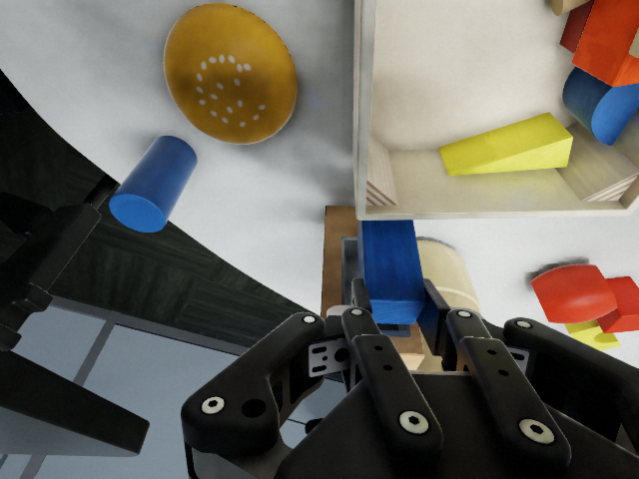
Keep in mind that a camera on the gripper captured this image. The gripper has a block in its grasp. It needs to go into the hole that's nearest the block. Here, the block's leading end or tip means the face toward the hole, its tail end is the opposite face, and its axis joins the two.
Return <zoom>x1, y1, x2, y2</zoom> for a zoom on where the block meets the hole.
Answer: <zoom>310, 200, 490, 380</zoom>
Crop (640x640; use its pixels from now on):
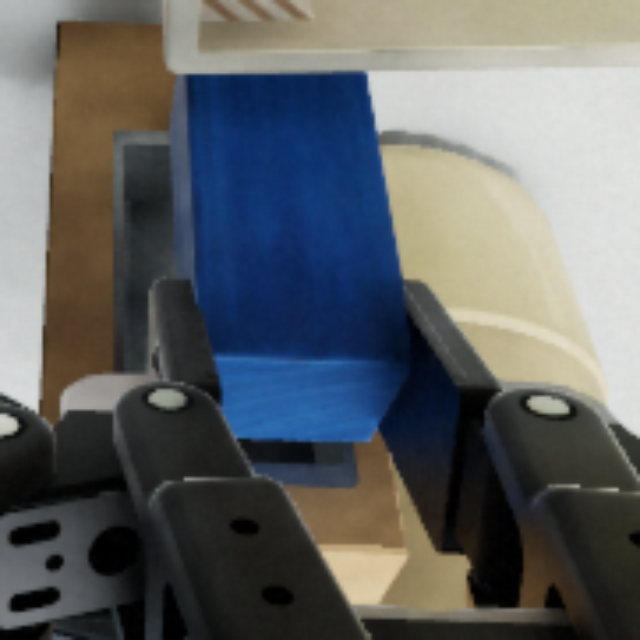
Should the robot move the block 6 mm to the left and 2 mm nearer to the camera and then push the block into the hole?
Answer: No. Swing the block's tail end 7 degrees further from the camera, pivoting on its leading end. Then make that move, and push it straight in.
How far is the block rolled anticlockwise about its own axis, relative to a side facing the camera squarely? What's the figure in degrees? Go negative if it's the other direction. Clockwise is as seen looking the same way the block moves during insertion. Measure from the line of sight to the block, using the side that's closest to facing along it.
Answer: 19
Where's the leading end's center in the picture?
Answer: (260, 269)
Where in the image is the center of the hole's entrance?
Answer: (221, 285)
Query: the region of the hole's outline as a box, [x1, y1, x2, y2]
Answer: [122, 142, 345, 466]
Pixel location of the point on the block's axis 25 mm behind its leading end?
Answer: (284, 187)
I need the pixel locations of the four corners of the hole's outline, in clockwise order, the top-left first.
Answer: (122, 142), (296, 149), (345, 466), (126, 456)
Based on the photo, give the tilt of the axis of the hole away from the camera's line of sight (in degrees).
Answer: 36 degrees
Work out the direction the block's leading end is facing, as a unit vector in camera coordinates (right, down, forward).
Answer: [0.02, 0.58, 0.81]
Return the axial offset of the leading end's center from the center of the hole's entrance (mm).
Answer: 4 mm
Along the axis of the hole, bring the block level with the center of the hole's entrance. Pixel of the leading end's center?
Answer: (256, 283)
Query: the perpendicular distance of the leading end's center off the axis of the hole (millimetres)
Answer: 6 mm
